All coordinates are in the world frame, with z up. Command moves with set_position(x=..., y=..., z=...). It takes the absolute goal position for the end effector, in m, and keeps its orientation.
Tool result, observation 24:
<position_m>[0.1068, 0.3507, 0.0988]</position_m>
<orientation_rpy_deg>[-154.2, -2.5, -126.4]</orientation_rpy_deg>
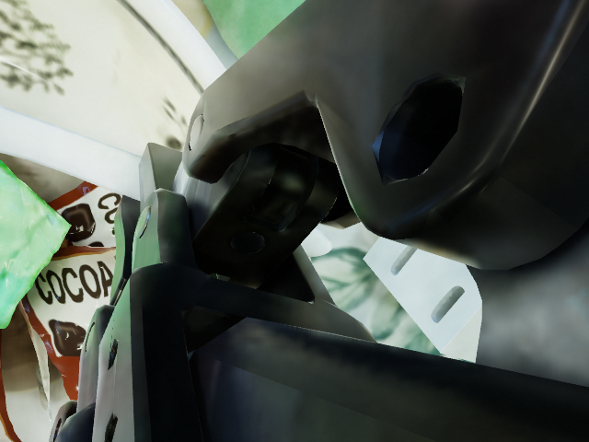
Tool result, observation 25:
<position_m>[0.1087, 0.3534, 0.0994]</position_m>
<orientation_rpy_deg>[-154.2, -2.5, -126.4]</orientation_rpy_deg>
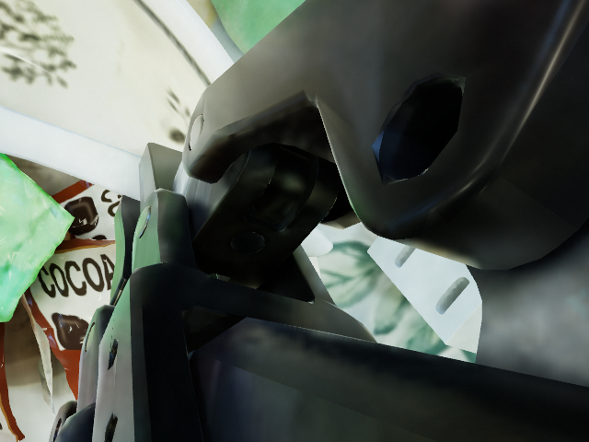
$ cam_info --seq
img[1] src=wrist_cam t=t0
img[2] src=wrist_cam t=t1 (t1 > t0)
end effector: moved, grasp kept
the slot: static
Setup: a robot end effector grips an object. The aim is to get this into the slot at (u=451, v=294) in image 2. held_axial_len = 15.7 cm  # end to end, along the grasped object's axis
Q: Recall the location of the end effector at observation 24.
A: [0.1068, 0.3507, 0.0988]

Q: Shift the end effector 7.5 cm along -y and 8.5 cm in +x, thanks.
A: set_position(x=0.1937, y=0.2784, z=0.0994)
